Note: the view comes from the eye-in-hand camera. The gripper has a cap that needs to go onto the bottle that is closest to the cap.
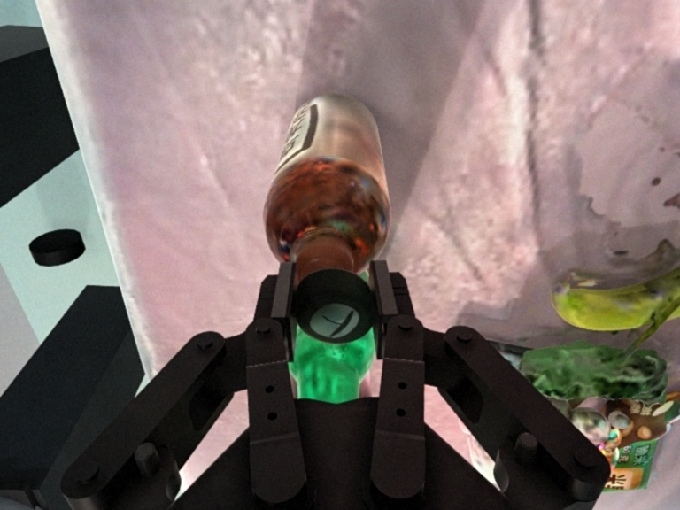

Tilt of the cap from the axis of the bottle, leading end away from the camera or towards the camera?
Towards
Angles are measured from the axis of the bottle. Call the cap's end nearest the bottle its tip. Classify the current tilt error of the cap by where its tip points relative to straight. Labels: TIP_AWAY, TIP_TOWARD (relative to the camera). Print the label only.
TIP_TOWARD
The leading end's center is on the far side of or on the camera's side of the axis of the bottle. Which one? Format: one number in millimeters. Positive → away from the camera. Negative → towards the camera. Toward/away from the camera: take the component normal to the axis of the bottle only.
-0.8
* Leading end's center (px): (333, 292)
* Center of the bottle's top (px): (323, 277)
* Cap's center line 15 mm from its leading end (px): (334, 320)
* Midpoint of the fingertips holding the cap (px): (333, 288)
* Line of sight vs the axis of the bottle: 36°
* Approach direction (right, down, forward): [0.00, -0.54, 0.84]
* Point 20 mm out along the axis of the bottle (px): (321, 307)
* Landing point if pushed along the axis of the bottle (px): (334, 276)
